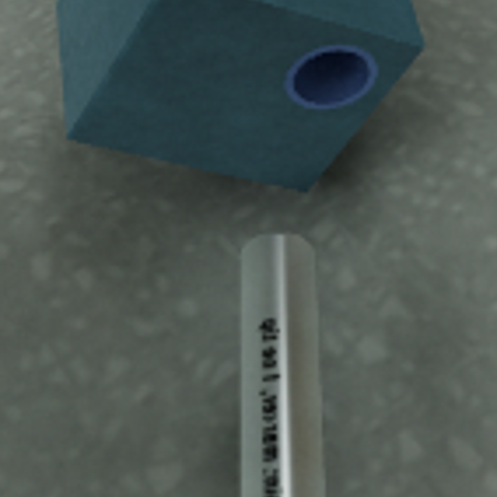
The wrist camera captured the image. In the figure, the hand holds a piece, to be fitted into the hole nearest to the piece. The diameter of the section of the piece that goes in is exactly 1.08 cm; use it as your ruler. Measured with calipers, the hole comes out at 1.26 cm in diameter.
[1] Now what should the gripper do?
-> Swing the piece's back end 8° right, pivoting on its leading end. Move the piece 13.8 mm right and 3.2 mm away from the camera. Then guide it straight in.
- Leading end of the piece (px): (277, 249)
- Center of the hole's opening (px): (331, 77)
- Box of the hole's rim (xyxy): [293, 50, 369, 103]
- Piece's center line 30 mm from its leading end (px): (282, 438)
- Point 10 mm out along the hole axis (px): (342, 124)
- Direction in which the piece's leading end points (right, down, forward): [-0.02, -0.75, 0.67]
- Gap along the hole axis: 33.0 mm
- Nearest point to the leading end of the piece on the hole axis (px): (372, 241)
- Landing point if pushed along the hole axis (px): (245, 83)
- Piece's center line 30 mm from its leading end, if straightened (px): (313, 434)
